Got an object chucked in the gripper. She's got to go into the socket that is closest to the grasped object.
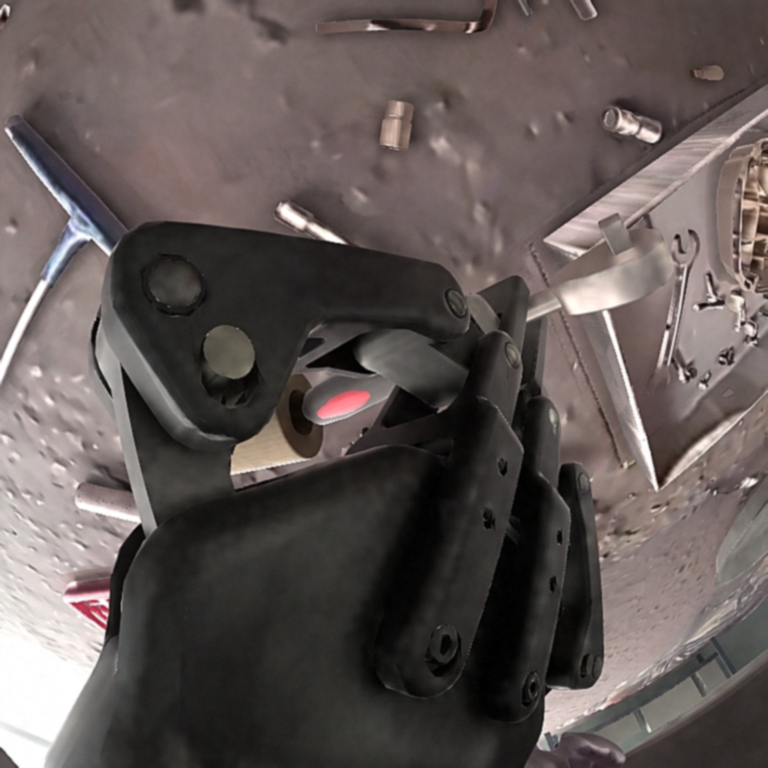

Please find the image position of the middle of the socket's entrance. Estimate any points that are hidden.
(301, 412)

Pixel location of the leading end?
(310, 410)

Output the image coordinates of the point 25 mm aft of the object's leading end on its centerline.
(343, 394)

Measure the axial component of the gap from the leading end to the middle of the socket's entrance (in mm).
5

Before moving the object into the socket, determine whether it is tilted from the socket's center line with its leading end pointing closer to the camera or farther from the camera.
farther

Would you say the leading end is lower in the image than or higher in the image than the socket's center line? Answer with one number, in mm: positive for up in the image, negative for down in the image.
0

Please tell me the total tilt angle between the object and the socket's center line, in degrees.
27
